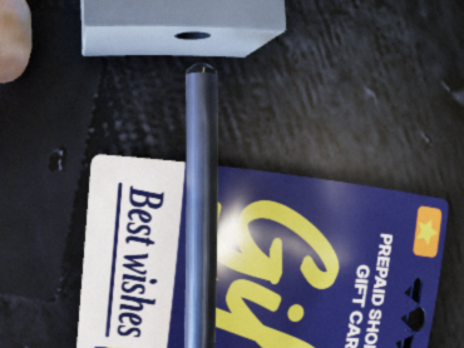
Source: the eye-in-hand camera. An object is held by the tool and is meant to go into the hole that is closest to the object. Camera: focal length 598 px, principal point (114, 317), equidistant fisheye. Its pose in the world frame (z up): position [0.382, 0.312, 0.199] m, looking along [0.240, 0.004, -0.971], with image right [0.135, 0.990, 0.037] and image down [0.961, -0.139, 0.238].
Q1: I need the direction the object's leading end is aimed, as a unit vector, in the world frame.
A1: [-0.99, 0.14, -0.08]
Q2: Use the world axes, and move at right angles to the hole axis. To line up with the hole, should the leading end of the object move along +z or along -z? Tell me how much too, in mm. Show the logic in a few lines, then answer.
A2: Move right ≈ -2.1 mm, along [0.10, 0.98, 0.18]
Move farther from the camera ≈ 8.0 mm, along [0.02, 0.18, -0.98]
z: -2.1 × 0.18 + 8.0 × -0.98 = -8.2 mm
Final answer: -z, 8.2 mm
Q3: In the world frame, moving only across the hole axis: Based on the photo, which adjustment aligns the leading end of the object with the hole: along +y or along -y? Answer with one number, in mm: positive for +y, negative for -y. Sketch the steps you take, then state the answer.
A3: Move right ≈ -2.1 mm, along [0.10, 0.98, 0.18]
Move farther from the camera ≈ 8.0 mm, along [0.02, 0.18, -0.98]
y: -2.1 × 0.98 + 8.0 × 0.18 = -0.6 mm
Final answer: -0.6
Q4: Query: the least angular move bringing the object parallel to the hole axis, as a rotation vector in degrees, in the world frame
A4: [0, 4, 2]
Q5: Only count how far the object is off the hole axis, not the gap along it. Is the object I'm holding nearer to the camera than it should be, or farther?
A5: It's nearer than it should be.
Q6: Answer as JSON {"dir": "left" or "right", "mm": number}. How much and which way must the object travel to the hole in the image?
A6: {"dir": "left", "mm": 2.1}
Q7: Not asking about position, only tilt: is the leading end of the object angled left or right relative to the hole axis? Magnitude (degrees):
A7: right, 1 deg
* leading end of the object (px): (201, 63)
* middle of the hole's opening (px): (192, 35)
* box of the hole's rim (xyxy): [176, 32, 208, 39]
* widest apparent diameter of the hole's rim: 32 px
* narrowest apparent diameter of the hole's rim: 7 px
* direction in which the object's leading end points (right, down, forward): [0.00, -0.99, -0.16]
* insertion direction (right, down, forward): [-0.03, -0.97, -0.24]
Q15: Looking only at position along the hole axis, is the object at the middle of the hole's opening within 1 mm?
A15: no
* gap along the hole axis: 9.6 mm
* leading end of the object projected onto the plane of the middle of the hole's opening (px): (199, 29)
